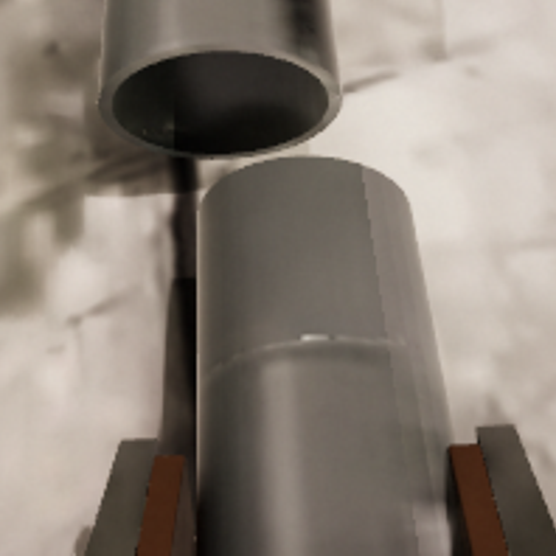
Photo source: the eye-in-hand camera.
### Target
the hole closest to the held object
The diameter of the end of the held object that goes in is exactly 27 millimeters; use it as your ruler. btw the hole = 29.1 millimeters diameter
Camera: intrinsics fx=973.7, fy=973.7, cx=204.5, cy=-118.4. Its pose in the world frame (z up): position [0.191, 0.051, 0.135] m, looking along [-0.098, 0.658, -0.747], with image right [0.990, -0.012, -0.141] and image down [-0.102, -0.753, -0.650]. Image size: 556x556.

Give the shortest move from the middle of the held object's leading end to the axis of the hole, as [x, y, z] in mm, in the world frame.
[-10.0, 0.0, 2.5]
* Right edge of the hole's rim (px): (329, 99)
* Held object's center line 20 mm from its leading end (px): (314, 382)
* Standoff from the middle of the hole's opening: 15.5 mm

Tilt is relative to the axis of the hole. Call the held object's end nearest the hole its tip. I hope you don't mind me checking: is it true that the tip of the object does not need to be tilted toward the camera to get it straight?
No

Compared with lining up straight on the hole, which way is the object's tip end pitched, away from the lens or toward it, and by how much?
Away from the lens, 11°
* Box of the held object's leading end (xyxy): [198, 154, 412, 275]
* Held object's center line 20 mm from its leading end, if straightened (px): (318, 394)

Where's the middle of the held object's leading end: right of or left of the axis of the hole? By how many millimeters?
10.2 mm right

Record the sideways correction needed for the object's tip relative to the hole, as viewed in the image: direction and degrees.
Left, 2°

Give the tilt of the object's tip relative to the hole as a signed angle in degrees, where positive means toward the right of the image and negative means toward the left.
+2°

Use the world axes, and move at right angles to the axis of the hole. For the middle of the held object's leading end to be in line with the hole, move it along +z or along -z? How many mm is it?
2.5 mm +z

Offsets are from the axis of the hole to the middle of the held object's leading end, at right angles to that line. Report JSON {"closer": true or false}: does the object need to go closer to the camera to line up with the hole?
{"closer": true}

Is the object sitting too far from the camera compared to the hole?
Yes

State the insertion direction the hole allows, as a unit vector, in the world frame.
[0.00, 1.00, 0.02]
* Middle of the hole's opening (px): (219, 104)
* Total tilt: 11°
